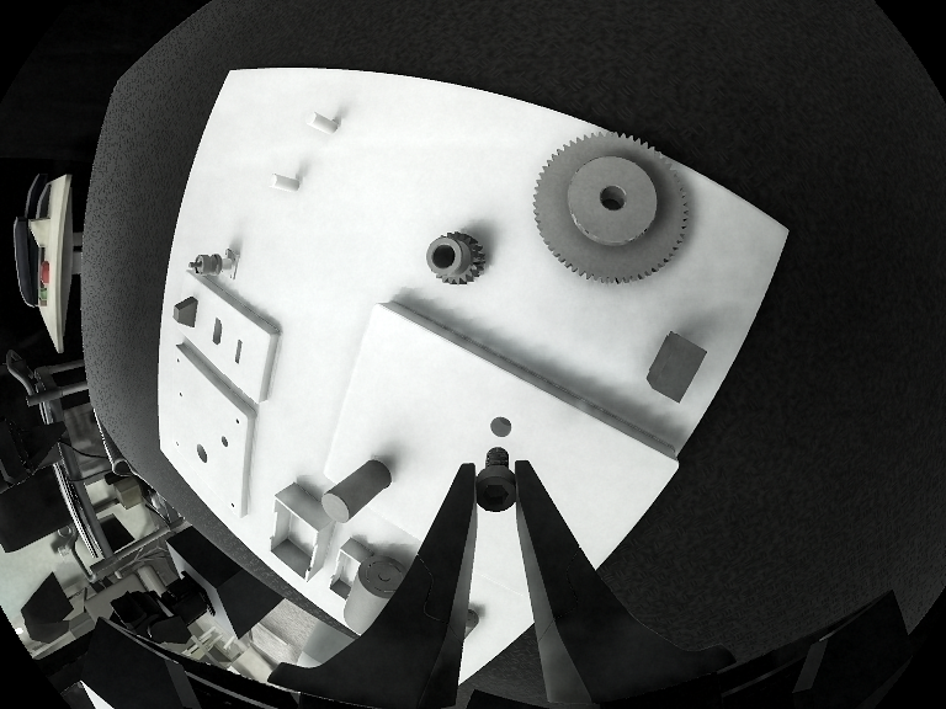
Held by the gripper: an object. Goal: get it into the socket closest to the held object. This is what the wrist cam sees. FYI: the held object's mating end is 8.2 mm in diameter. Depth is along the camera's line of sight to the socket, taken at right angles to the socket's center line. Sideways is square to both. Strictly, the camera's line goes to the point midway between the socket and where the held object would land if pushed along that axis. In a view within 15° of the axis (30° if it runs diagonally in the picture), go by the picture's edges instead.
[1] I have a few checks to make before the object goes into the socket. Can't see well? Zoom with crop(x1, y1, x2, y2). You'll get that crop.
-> crop(430, 370, 560, 500)
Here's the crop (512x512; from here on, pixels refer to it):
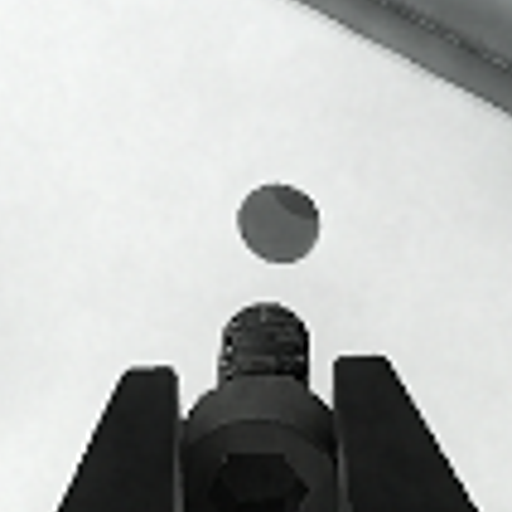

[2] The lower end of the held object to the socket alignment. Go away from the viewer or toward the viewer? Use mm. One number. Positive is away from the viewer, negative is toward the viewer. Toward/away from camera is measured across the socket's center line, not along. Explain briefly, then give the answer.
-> Leading end at [265, 340], socket at [279, 223]
Gap along the axis ≈ 22.4 mm
Pushed straight in, it lands at [316, 252]
Its miss has a component of 4.1 px away from the viewer
Scale that way ≈ 8.53 px/mm
Offset = 4.1 / 8.53 = 0.5 mm
Answer: -0.5

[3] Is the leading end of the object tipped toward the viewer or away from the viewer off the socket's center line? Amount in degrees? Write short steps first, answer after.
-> Leading end at [265, 340]
20 mm back along its center line: [260, 441]
If it were straight, that would be at [203, 444]
The difference has a component of 28.6 px toward the viewer
At about 10.4 px/mm, that's 28.6 / 10.4 = 2.8 mm
Its rear end leans asin(2.8 / 20) = 8° that way, so its leading end points away from the viewer
Answer: Away, 8 degrees

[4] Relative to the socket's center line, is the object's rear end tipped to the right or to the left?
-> Right

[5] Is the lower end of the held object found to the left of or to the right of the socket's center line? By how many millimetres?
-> Right, 5.0 mm

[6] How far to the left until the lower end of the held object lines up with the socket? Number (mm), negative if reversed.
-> 5.0

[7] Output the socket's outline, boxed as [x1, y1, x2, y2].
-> [238, 184, 320, 262]

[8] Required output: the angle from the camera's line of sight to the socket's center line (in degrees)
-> 25 degrees

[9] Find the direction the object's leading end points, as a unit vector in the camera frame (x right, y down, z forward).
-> [0.08, -0.14, 0.99]

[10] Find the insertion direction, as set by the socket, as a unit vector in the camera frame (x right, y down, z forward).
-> [0.31, -0.17, 0.94]
